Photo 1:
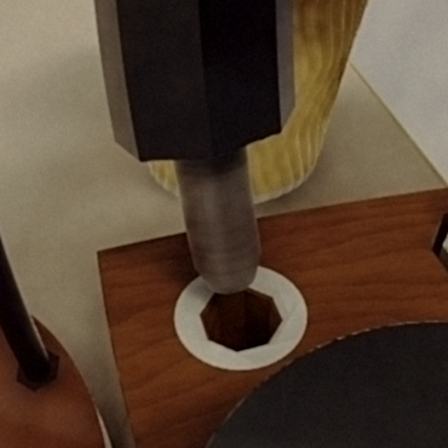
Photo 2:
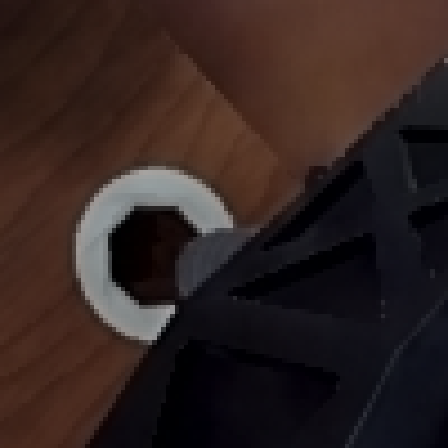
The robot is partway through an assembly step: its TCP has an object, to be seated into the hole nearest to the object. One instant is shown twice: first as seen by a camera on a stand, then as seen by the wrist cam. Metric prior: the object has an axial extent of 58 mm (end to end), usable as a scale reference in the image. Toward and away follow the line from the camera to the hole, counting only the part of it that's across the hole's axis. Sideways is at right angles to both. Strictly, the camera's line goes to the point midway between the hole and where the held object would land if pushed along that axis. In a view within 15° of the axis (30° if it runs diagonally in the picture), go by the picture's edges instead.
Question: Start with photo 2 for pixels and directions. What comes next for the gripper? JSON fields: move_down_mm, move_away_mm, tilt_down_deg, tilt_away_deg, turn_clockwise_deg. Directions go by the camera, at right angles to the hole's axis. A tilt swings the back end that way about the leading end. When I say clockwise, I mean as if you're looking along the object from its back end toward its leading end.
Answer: {"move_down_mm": -2.3, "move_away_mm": -2.3, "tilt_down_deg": -6, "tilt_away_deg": -13, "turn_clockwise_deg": 0}
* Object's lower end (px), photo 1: [232, 279]
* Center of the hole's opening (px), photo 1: [240, 313]
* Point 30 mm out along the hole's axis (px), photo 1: [244, 138]
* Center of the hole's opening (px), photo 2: [162, 255]
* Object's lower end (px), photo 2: [199, 270]
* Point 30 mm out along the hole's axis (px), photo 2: [306, 233]
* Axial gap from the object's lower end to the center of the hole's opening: 3.9 mm
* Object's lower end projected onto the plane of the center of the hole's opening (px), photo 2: [183, 272]
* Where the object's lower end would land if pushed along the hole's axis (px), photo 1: [232, 297]
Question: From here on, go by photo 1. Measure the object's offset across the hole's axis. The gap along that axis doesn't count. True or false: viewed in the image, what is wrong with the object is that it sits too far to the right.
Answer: False
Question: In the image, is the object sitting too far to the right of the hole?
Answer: No
